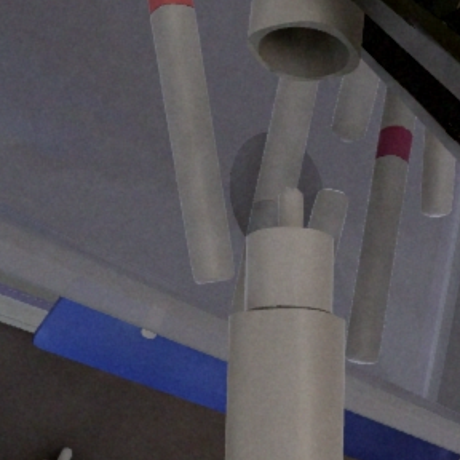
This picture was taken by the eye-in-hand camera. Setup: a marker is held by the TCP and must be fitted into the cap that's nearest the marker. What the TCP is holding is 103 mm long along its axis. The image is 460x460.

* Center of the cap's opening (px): [303, 53]
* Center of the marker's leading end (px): [291, 187]
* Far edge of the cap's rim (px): [301, 76]
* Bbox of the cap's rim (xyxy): [258, 26, 349, 76]
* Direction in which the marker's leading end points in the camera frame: [0.02, -1.00, 0.06]
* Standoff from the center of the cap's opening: 16.5 mm
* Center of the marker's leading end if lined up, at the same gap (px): [289, 188]
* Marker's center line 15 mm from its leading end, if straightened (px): [278, 312]
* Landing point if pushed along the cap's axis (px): [305, 52]
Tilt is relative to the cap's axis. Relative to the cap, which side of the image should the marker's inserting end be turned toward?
Right
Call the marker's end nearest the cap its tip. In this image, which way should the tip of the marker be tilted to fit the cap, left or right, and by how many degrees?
Right, 5 degrees
